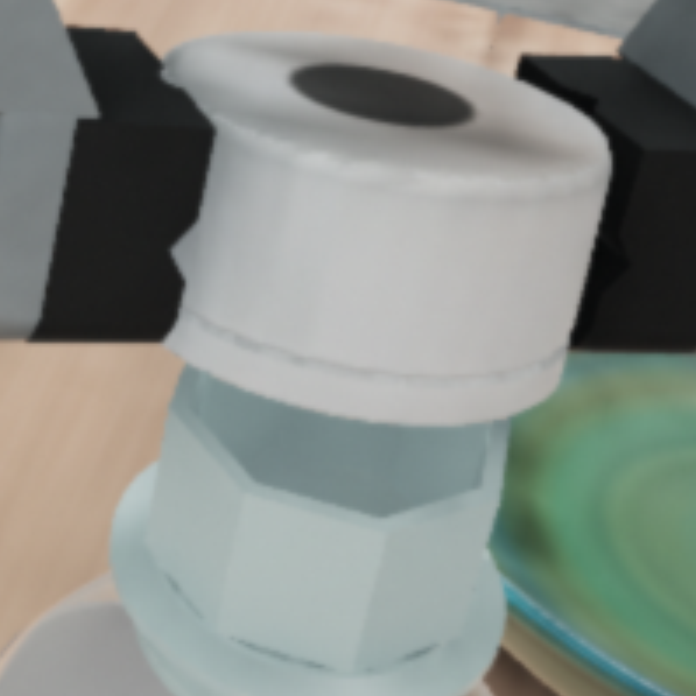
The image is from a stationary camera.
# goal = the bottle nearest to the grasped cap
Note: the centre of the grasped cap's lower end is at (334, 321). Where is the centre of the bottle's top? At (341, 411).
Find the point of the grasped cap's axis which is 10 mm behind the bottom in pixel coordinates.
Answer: (360, 193)

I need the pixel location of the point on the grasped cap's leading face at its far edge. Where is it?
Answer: (353, 246)

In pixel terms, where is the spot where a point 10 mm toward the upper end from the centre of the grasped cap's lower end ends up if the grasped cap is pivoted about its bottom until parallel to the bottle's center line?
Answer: (360, 206)

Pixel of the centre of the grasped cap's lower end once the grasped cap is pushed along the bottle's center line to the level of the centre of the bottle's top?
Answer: (311, 424)

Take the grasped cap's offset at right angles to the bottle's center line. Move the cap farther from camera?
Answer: Yes

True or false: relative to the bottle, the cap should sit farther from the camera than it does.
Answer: True

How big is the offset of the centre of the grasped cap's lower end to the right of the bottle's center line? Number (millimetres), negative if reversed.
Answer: -1.9

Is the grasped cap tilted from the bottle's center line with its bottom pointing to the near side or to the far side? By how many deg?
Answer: 12° to the near side

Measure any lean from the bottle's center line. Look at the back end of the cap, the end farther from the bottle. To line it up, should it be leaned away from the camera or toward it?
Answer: Toward it
